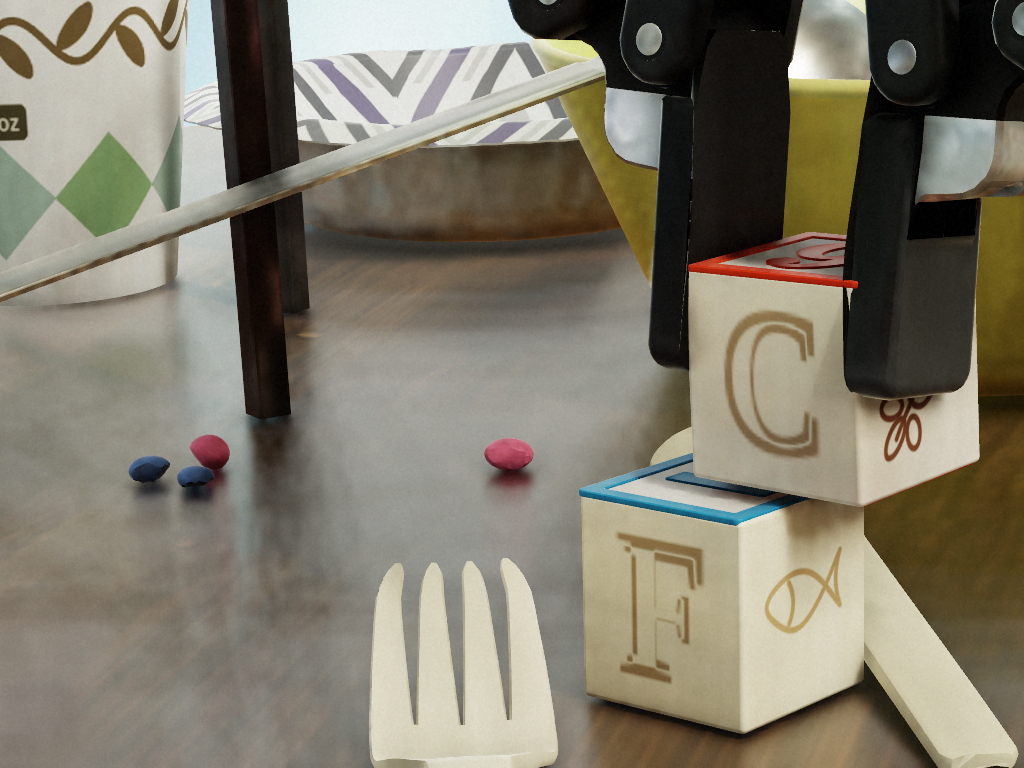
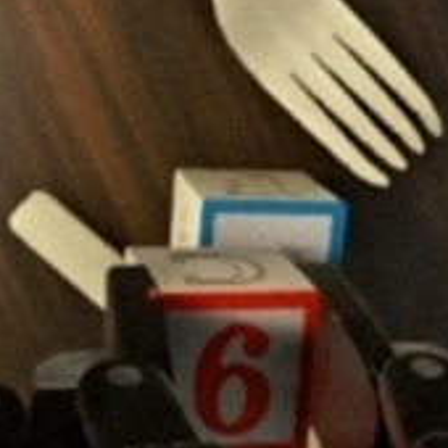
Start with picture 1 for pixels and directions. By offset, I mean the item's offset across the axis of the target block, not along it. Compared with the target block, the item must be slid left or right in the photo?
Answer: Left
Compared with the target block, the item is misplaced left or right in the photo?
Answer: Right
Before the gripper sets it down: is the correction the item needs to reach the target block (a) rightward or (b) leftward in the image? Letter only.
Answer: b
